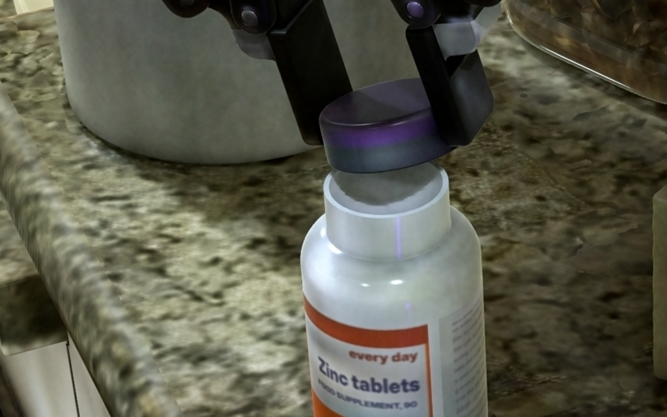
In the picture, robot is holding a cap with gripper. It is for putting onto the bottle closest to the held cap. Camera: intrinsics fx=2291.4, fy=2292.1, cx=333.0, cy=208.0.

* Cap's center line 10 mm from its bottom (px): (391, 113)
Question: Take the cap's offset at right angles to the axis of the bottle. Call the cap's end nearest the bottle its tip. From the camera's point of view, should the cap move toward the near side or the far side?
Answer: Toward the near side.
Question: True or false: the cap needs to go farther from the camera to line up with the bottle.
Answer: False
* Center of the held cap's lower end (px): (398, 147)
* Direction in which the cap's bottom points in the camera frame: [0.21, 0.92, 0.32]
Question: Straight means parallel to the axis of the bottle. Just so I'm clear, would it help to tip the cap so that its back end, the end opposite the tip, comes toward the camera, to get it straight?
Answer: Yes
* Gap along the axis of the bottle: 5.8 mm
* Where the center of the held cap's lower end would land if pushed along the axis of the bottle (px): (399, 165)
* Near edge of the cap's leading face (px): (398, 170)
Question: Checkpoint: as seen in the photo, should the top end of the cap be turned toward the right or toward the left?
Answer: right
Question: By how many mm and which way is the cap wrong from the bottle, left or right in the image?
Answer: 4.2 mm right
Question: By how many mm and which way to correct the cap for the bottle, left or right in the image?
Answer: 4.2 mm left
